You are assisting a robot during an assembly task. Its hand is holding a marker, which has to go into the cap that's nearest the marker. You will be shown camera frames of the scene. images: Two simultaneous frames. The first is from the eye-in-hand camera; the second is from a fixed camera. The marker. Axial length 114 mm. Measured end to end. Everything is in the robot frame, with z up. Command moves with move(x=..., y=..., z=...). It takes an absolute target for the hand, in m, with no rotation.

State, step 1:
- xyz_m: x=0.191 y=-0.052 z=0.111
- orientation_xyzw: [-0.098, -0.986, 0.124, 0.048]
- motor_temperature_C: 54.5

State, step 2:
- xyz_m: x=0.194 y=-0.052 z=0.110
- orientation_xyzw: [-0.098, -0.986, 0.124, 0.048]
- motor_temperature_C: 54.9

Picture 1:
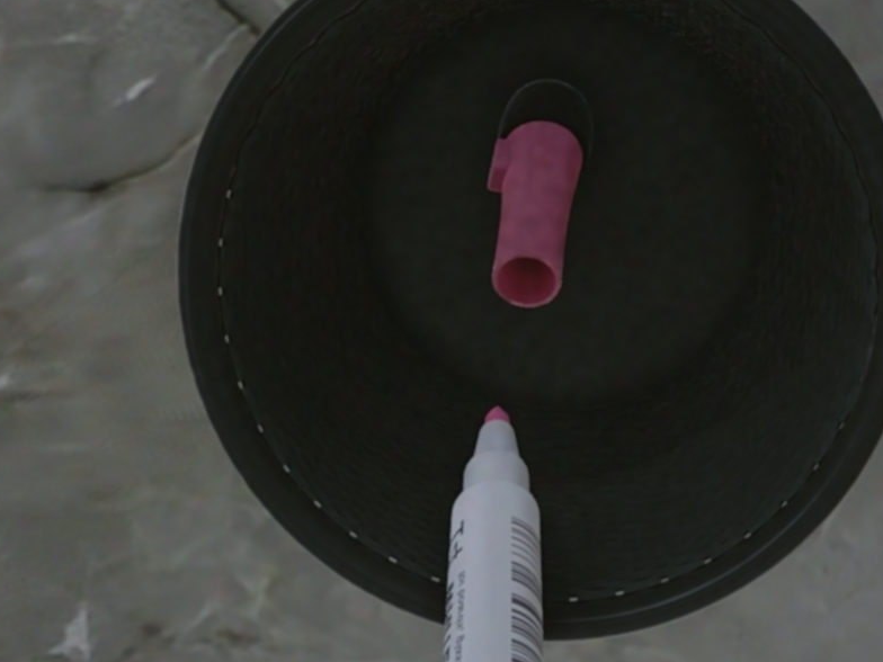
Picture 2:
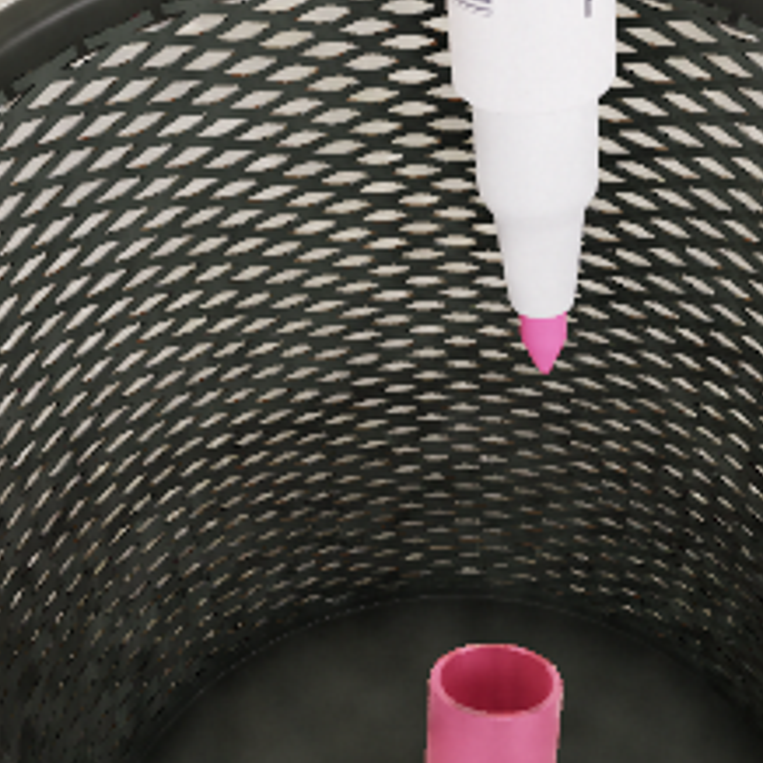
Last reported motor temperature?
54.9 C

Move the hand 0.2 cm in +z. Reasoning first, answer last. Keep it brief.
Now at x=0.194 y=-0.052 z=0.110
Move by x=0.000 y=0.000 z=0.002
x: 0.194 + 0.000 = 0.194
y: -0.052 + 0.000 = -0.052
z: 0.110 + 0.002 = 0.112
Answer: move(x=0.194, y=-0.052, z=0.112)
